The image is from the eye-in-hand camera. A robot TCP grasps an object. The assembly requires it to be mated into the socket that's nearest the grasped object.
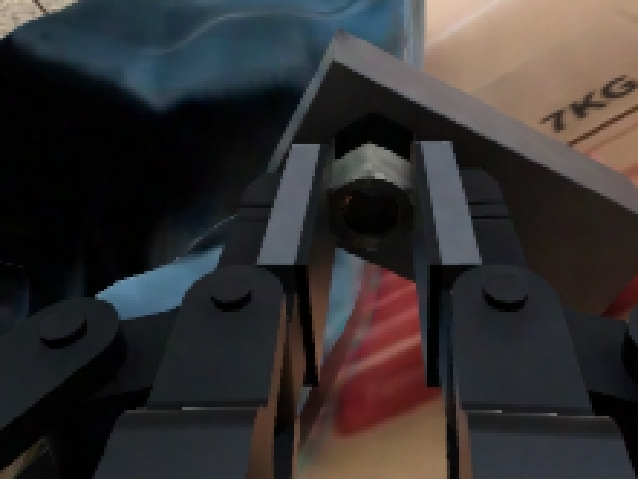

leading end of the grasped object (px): (370, 181)
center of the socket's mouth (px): (373, 156)
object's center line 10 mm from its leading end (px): (370, 210)
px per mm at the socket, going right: 4.8
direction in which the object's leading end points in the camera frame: [0.05, -0.48, 0.87]
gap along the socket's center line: 15.2 mm
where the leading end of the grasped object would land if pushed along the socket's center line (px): (369, 148)
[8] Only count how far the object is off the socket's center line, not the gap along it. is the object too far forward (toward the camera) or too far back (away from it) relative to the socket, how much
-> too far forward, 1.7 mm
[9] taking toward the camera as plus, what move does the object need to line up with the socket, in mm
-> -1.7 mm
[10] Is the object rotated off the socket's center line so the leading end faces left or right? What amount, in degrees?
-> right, 0.9°
